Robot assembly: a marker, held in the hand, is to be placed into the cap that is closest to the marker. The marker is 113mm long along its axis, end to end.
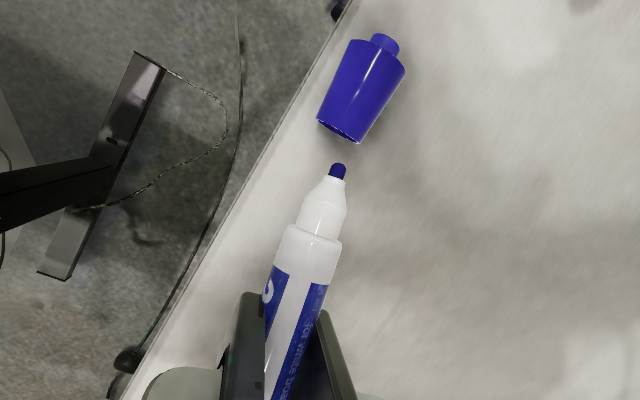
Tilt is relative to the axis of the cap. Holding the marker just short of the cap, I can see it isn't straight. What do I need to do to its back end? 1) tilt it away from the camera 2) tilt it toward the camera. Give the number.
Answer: 1
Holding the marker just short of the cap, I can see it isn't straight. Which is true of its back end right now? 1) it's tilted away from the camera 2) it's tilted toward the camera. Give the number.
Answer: 2
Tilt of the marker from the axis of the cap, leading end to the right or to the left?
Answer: Left
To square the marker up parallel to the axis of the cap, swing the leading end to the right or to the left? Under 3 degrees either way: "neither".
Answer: Right
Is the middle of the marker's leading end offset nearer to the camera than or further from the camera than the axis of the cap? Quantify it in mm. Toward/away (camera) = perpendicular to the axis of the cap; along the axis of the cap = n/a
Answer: Unclear from this view: somewhere between 8.0 mm nearer and 6.0 mm further. I'd look again from closer, or from another side.
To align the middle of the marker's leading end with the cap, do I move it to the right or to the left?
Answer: Left
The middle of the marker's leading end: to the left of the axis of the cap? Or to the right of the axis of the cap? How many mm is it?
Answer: Right, 5.5 mm
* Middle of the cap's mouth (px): (337, 131)
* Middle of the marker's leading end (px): (340, 163)
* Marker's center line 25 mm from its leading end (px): (311, 244)
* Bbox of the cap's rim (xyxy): [317, 120, 356, 142]
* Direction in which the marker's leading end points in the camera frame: [0.34, -0.94, 0.07]
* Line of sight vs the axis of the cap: 85.0 degrees
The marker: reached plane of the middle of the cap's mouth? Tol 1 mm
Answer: No
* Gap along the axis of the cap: 7.8 mm
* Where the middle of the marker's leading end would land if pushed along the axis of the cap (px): (353, 140)
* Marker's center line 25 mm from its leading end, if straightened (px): (300, 235)
